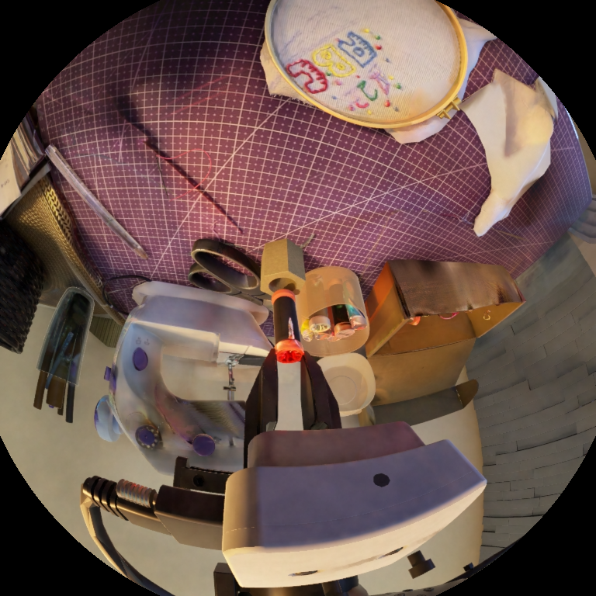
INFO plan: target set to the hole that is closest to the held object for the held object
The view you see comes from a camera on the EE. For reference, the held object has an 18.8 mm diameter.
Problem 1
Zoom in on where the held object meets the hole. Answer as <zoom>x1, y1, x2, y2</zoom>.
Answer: <zoom>220, 250, 360, 390</zoom>
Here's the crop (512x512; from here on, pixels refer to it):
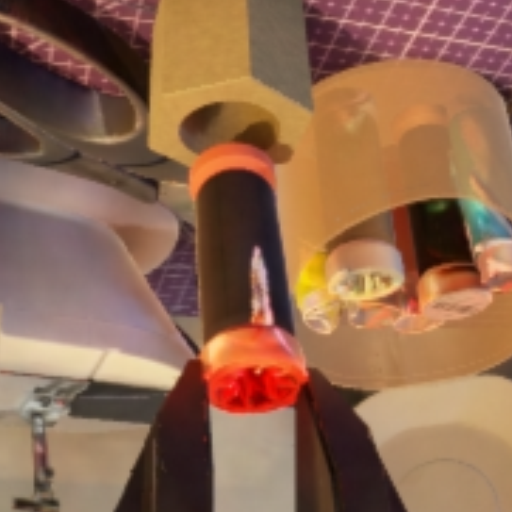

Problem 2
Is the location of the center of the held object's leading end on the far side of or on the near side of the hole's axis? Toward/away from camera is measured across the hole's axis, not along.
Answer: far side

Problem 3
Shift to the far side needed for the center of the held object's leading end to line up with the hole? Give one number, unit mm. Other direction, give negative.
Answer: -7

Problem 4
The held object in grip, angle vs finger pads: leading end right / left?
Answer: left

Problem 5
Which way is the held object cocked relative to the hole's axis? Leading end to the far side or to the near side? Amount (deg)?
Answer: 14 degrees to the far side
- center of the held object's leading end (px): (232, 174)
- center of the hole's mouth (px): (229, 132)
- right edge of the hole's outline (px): (280, 130)
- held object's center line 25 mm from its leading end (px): (241, 261)
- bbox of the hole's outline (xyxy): [178, 100, 280, 160]
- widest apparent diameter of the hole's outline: 102 px
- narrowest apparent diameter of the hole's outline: 59 px
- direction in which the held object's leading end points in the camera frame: [-0.11, -0.69, 0.72]
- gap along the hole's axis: 7 mm
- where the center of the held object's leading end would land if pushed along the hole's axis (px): (231, 149)
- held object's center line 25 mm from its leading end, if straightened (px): (236, 278)
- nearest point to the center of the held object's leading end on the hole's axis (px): (230, 157)
